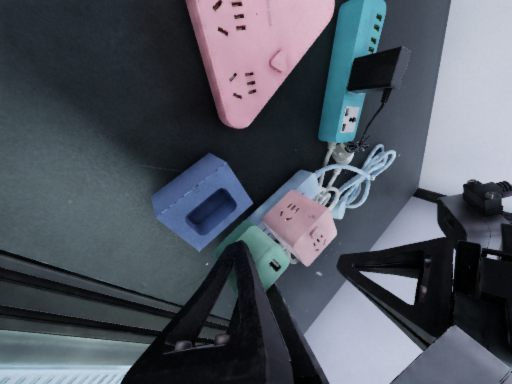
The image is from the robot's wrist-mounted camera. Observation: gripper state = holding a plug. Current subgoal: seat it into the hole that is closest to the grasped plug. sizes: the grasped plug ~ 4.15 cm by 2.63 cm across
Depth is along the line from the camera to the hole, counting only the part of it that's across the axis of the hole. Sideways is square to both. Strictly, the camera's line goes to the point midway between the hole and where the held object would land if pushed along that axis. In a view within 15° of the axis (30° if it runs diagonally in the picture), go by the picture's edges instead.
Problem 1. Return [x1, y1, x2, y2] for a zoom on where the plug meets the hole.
[150, 190, 310, 350]
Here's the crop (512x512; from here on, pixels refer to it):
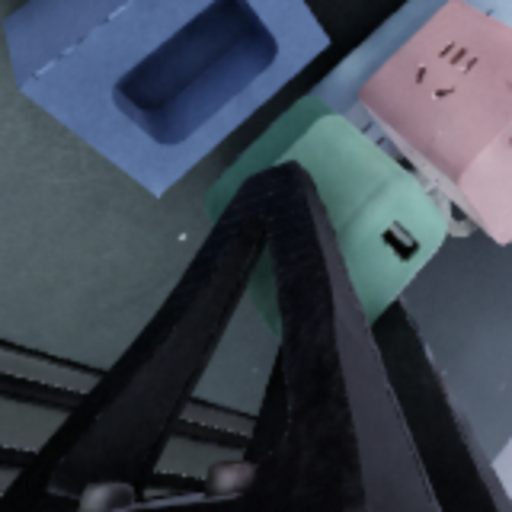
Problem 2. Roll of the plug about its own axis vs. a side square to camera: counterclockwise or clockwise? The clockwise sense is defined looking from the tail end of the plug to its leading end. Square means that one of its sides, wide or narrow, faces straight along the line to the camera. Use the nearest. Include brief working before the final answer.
Across its leading end, its midline runs from (241, 159) to (276, 124)
Square to the camera, that would run from (239, 157) to (277, 125)
So it's rolled about 5° counterclockwise
Final answer: counterclockwise
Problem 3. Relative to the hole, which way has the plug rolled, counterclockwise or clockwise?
counterclockwise
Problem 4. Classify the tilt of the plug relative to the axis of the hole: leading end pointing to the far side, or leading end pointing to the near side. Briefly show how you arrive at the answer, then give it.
Leading end at (258, 141)
50 mm back along its center line: (343, 245)
If it were straight, that would be at (353, 259)
The difference has a component of 15.5 px to the near side
At about 2.55 px/mm, that's 15.5 / 2.55 = 6.1 mm
Its tail end leans asin(6.1 / 50) = 7° that way, so its leading end points to the far side
Final answer: far side
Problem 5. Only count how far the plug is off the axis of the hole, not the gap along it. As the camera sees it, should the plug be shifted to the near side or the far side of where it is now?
the near side
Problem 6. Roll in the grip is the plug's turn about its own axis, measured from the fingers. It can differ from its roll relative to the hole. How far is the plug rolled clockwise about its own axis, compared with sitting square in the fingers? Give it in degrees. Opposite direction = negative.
-1
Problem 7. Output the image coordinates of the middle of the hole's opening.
(201, 71)
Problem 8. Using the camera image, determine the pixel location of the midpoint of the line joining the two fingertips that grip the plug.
(312, 211)
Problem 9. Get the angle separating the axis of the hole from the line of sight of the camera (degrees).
35
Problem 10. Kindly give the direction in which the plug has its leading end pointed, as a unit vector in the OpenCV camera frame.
[-0.50, -0.26, 0.83]
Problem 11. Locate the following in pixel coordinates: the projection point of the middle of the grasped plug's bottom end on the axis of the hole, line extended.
(219, 94)
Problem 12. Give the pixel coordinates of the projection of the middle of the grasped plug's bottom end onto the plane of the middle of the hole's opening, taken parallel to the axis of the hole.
(239, 117)
